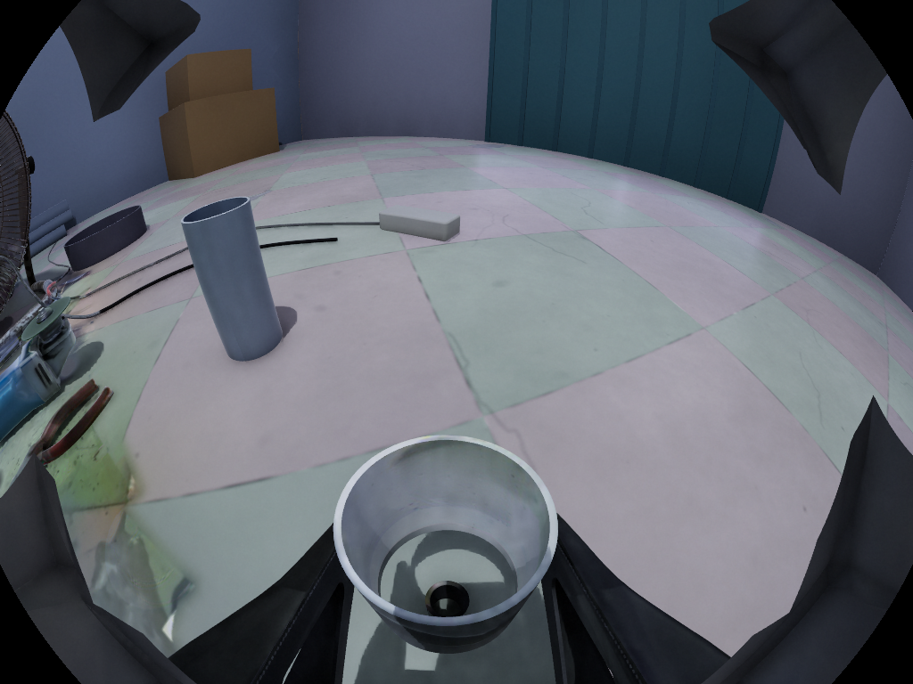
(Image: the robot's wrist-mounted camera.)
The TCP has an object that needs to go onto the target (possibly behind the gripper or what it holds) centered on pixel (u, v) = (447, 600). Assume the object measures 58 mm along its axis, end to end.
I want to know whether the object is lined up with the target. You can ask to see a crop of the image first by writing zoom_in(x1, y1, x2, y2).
zoom_in(310, 444, 550, 684)
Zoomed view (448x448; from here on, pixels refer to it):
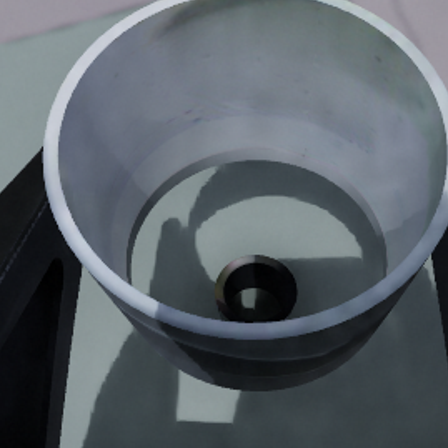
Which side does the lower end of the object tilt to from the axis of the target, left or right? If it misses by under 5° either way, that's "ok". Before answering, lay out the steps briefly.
Lower end at [256, 265]
50 mm back along its center line: [252, 162]
If it were straight, that would be at [261, 192]
The difference has a component of 8.8 px left
At about 7.46 px/mm, that's 8.8 / 7.46 = 1.2 mm
Its top leans asin(1.2 / 50) = 1° that way, so its lower end points right
=> ok
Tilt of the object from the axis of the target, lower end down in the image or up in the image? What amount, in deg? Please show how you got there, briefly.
Lower end at [256, 265]
50 mm back along its center line: [252, 162]
If it were straight, that would be at [261, 192]
The difference has a component of 30.7 px up in the image
At about 6.67 px/mm, that's 30.7 / 6.67 = 4.6 mm
Its top leans asin(4.6 / 50) = 5° that way, so its lower end points down in the image
=> Down, 5°
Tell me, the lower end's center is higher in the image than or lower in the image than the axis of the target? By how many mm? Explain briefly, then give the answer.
Lower end at [256, 265], target at [255, 291]
Gap along the axis ≈ 16.1 mm
Pushed straight on, it lands at [255, 279]
Its miss has a component of 11.8 px up in the image
Scale that way ≈ 4.14 px/mm
Offset = 11.8 / 4.14 = 2.9 mm
=> Higher, 2.9 mm
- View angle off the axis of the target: 10°
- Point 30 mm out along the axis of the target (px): [257, 265]
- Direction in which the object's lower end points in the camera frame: [-0.01, 0.84, 0.54]
